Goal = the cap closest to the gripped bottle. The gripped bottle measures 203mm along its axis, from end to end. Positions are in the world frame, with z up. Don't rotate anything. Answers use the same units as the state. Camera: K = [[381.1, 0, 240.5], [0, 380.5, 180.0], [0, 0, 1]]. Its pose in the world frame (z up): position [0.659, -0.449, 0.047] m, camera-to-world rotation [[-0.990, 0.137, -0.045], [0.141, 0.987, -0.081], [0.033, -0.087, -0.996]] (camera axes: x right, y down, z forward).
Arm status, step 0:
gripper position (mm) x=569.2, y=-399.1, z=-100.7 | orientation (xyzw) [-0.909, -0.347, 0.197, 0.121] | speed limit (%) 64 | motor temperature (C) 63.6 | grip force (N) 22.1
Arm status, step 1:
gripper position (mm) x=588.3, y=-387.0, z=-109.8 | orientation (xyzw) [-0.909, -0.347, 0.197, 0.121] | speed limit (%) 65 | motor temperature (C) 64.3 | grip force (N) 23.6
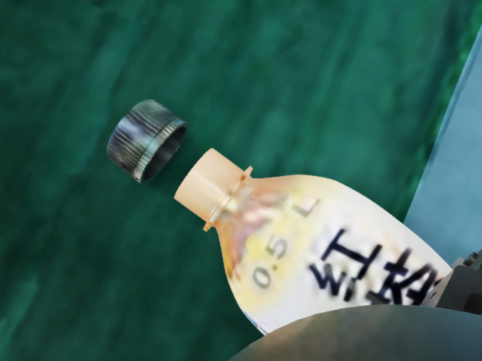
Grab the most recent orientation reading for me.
[-0.909, -0.347, 0.197, 0.121]
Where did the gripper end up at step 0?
x=569.2, y=-399.1, z=-100.7
